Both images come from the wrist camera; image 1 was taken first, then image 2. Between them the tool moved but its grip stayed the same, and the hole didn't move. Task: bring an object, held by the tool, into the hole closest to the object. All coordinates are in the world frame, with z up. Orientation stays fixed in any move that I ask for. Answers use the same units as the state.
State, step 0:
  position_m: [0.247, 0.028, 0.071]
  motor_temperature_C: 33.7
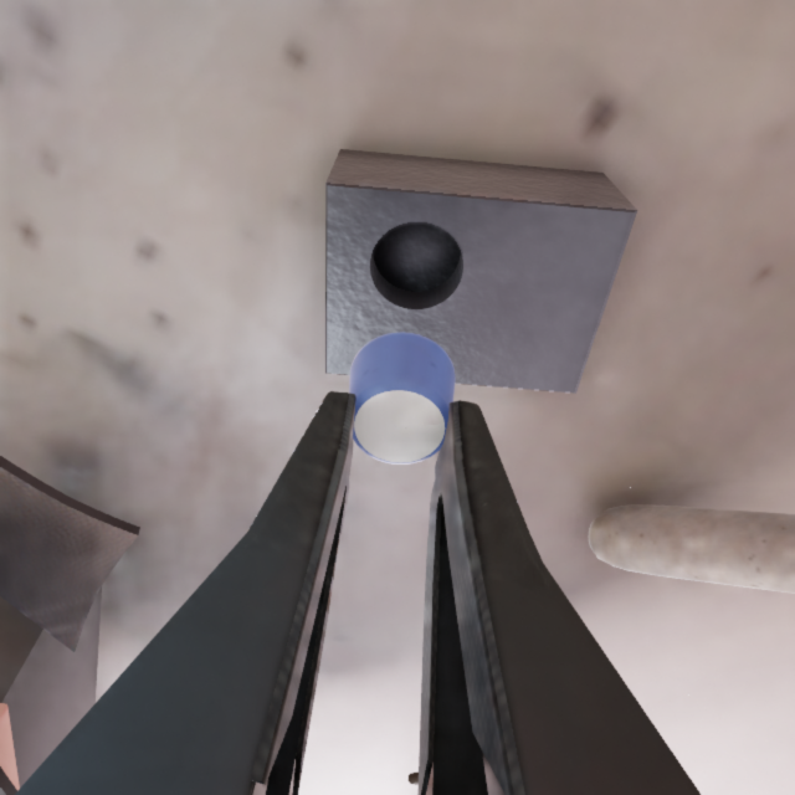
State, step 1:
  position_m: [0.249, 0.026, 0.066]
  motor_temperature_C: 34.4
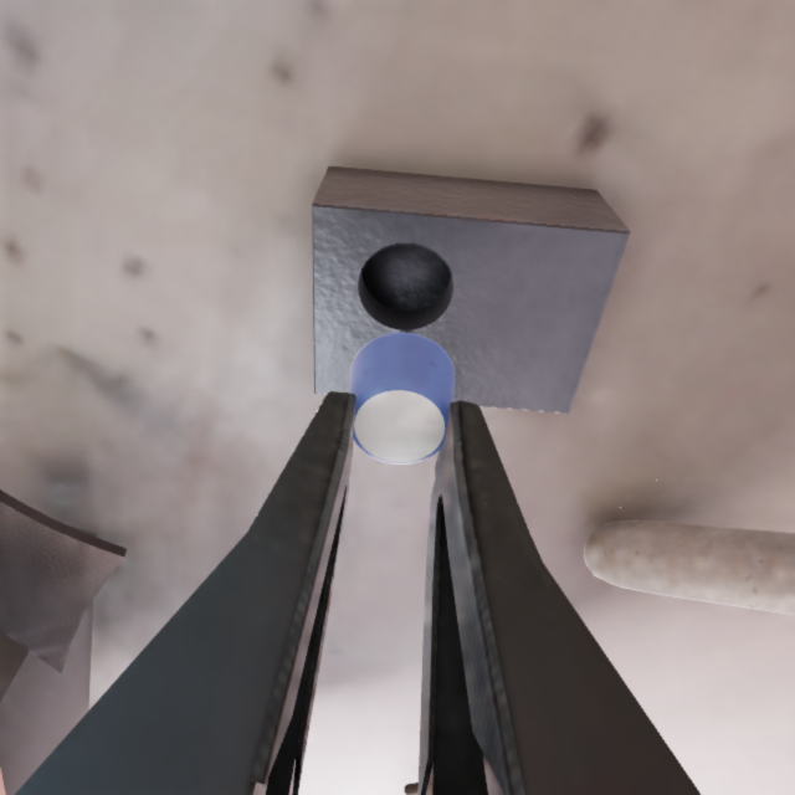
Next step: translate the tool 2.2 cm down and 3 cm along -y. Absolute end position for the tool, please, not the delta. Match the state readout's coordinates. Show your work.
Now at [0.249, 0.026, 0.066]
Move by [0.000, -0.030, -0.022]
x: 0.249 + 0.000 = 0.249
y: 0.026 - 0.030 = -0.004
z: 0.066 - 0.022 = 0.044
=> [0.249, -0.004, 0.044]
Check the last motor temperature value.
34.4 C
